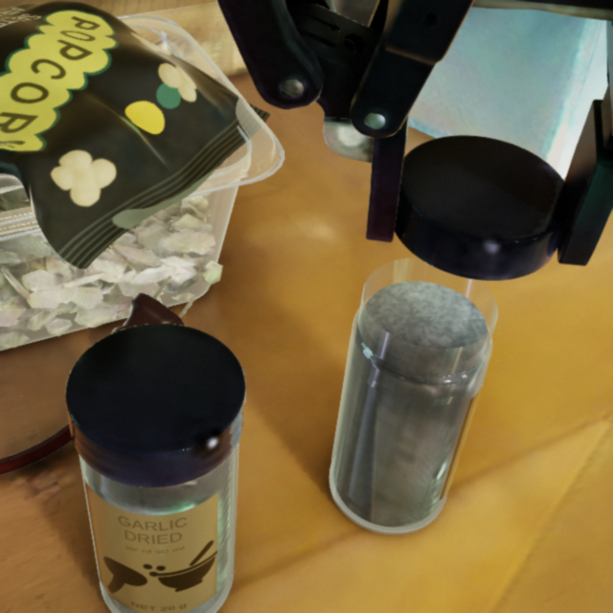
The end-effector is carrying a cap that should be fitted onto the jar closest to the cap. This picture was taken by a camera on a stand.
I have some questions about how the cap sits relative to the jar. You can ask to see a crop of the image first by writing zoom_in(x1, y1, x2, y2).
zoom_in(270, 90, 590, 410)
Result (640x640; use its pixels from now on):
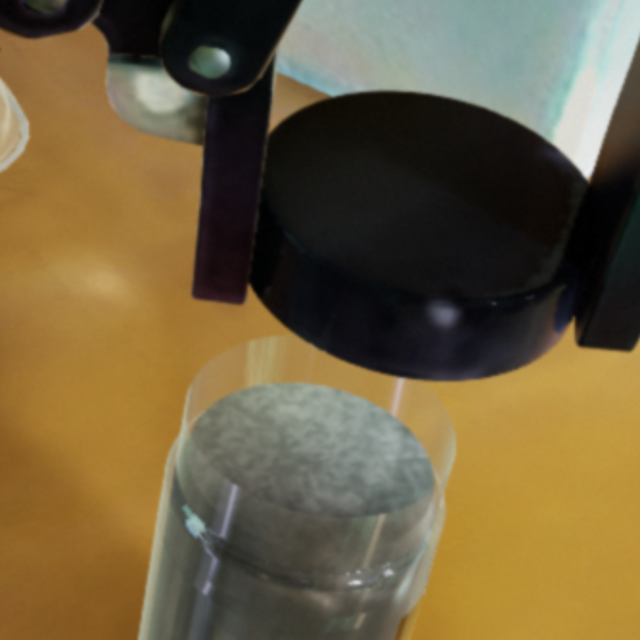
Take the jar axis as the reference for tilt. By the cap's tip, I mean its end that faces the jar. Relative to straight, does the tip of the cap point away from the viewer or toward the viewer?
away
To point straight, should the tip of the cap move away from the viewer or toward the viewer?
toward
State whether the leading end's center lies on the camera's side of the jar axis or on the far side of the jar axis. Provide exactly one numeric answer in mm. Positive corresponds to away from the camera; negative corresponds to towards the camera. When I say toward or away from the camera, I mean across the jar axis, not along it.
0.0
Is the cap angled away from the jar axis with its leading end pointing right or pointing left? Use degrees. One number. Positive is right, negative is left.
-1
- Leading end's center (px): (406, 266)
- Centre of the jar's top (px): (310, 463)
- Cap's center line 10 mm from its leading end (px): (423, 206)
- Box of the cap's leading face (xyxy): [240, 165, 575, 383]
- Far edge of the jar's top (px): (330, 386)
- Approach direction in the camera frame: [-0.08, 0.74, 0.67]
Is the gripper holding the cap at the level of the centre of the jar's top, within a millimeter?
No
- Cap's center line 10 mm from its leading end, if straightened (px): (422, 204)
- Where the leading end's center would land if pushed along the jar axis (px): (353, 473)
